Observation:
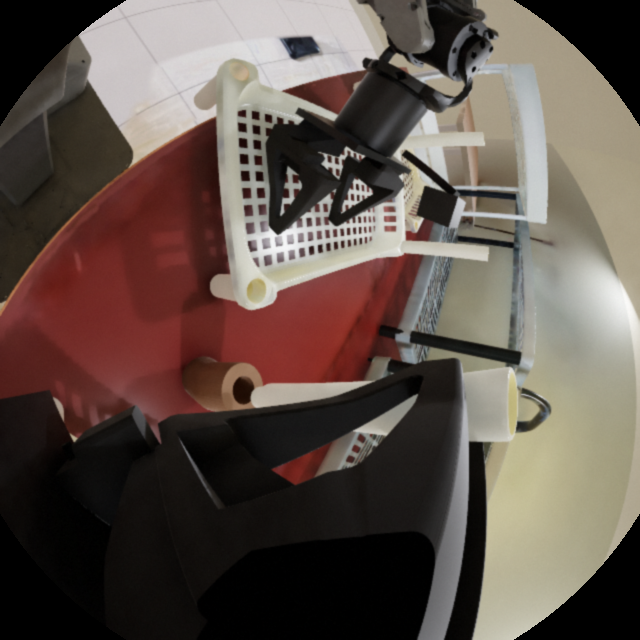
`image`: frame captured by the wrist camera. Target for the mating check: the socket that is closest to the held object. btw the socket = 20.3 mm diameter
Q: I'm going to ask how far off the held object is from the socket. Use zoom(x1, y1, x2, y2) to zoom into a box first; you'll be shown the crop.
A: zoom(200, 310, 360, 470)
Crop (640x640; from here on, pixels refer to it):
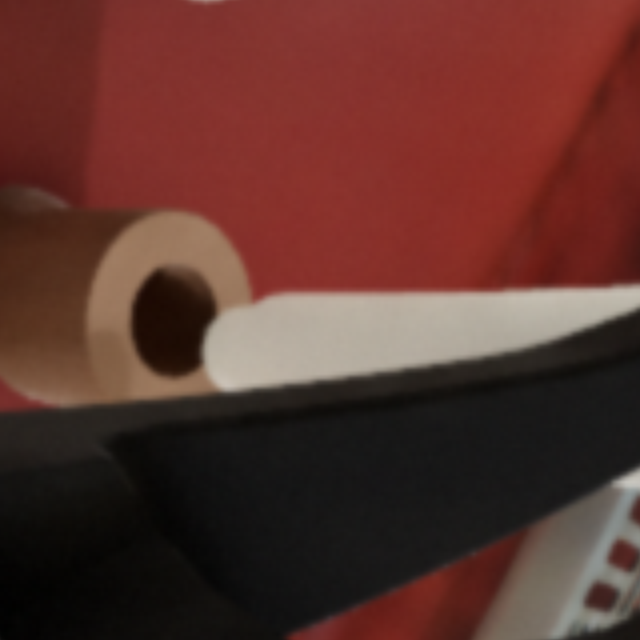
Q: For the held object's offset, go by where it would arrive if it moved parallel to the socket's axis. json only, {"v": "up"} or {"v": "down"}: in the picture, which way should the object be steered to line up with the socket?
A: {"v": "up"}
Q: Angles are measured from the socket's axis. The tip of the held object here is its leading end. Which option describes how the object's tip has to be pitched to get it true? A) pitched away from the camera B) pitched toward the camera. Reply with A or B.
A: B
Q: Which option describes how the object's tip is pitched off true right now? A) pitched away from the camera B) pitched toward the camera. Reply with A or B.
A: A
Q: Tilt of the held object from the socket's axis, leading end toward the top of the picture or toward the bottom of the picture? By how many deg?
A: 0°
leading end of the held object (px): (243, 351)
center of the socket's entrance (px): (175, 321)
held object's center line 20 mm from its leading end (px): (303, 358)
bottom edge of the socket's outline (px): (169, 378)
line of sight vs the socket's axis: 41°
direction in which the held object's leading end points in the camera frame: [-0.63, 0.20, 0.75]
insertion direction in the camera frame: [-0.84, 0.11, 0.53]
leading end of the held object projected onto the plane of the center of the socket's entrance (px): (171, 341)
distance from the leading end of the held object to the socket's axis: 3.7 mm
